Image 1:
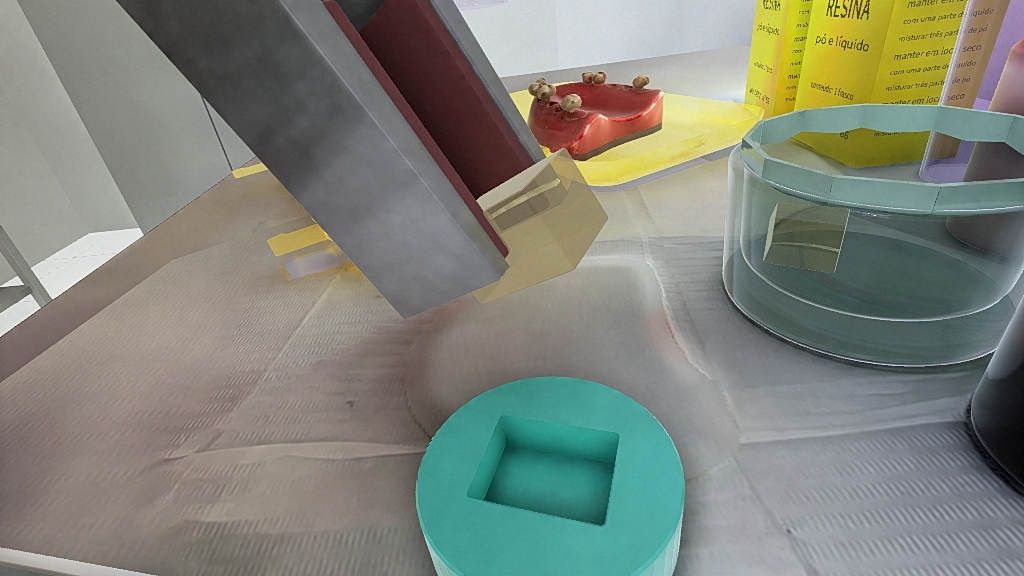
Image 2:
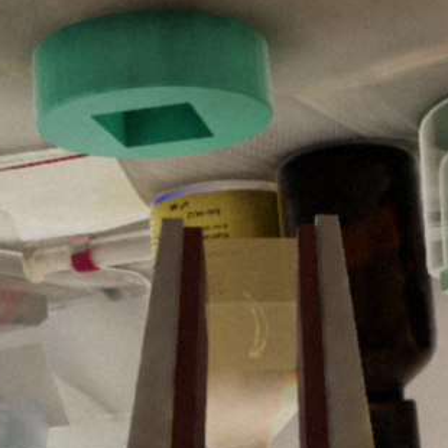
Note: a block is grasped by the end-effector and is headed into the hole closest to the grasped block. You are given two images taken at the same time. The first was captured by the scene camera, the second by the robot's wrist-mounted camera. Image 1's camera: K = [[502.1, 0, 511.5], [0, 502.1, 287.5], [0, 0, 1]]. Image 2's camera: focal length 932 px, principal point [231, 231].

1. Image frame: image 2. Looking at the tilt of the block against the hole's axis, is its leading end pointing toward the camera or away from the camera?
away
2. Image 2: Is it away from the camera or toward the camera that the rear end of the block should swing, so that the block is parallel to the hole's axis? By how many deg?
29° away
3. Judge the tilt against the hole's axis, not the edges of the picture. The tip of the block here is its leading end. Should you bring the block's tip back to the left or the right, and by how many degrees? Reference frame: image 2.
The left, 5°
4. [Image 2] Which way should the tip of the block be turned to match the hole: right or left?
Left
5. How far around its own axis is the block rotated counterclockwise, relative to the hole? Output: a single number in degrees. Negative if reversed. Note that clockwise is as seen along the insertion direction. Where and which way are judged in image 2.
-11
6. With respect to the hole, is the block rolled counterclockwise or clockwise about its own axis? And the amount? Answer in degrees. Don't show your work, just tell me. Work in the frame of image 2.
11° clockwise
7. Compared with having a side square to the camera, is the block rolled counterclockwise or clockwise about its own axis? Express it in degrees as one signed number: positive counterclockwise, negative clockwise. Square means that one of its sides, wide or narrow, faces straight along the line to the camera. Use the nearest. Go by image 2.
0
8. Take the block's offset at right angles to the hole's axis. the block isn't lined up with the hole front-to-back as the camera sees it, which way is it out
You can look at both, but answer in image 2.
forward, toward the camera
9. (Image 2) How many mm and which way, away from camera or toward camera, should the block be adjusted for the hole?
5 mm away from the camera.
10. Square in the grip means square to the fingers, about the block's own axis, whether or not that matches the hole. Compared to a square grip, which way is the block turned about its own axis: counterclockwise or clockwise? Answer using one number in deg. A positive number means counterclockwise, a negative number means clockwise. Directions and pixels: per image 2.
-1
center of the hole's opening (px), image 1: [546, 463]
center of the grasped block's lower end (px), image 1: [544, 262]
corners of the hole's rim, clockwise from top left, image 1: [500, 414], [620, 433], [604, 526], [465, 496]
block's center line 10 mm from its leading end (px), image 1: [511, 213]
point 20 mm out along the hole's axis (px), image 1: [536, 375]
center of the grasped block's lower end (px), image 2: [250, 273]
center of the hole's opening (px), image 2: [155, 126]
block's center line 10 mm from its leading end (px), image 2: [251, 318]
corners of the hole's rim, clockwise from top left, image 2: [89, 115], [189, 102], [214, 136], [126, 147]
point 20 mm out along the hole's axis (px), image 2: [162, 228]
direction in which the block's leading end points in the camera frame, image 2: [0.00, -0.76, 0.65]
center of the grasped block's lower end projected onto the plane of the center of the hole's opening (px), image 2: [237, 112]
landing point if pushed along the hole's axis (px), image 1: [556, 396]
